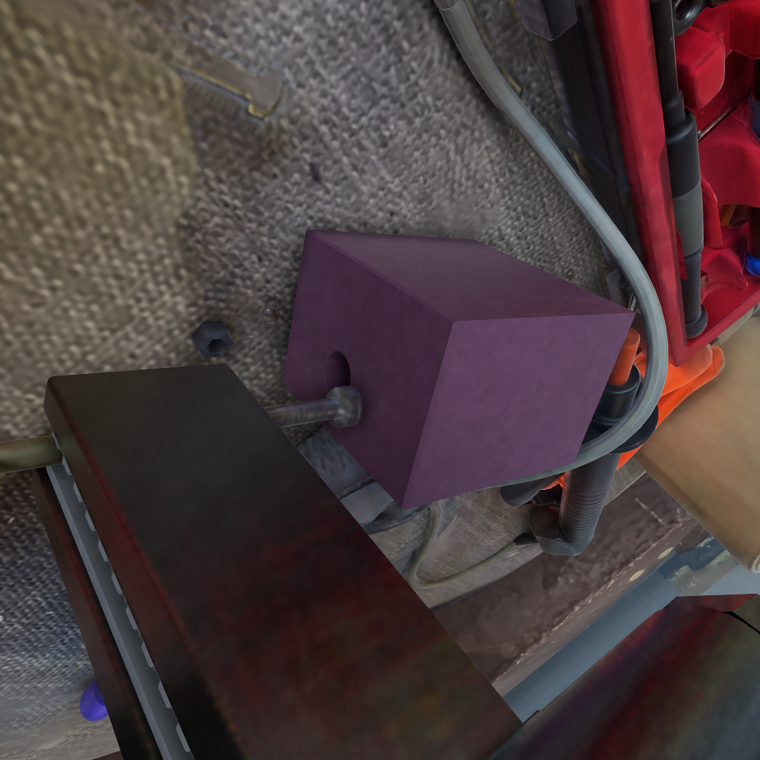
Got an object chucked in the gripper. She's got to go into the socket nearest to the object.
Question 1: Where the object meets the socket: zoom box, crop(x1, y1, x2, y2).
crop(250, 310, 450, 510)
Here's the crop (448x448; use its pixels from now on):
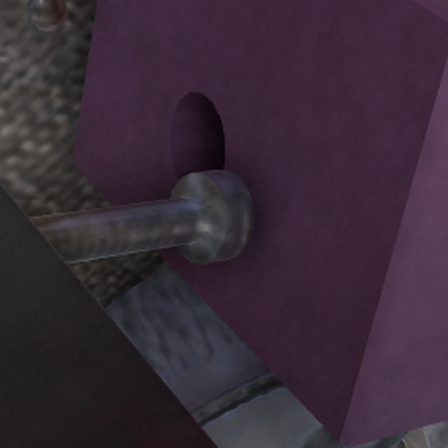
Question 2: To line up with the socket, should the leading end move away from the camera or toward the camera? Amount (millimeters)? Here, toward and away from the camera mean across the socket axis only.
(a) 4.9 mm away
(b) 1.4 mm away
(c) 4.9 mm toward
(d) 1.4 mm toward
a
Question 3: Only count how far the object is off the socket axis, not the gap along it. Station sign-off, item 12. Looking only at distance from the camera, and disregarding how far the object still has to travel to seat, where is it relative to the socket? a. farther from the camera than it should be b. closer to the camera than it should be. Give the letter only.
b
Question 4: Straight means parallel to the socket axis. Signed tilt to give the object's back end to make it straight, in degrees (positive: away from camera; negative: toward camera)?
+8°
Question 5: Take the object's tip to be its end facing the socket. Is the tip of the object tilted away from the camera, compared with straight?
Yes
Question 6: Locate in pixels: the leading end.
(232, 213)
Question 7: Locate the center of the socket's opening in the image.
(196, 145)
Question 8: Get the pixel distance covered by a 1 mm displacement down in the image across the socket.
12.2
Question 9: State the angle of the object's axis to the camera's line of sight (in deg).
49 degrees
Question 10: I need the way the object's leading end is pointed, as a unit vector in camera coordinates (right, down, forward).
[0.71, -0.08, 0.70]
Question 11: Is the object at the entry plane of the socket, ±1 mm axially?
yes
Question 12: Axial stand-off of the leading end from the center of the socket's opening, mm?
0.6 mm
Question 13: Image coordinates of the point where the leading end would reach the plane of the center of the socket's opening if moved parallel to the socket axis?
(238, 212)
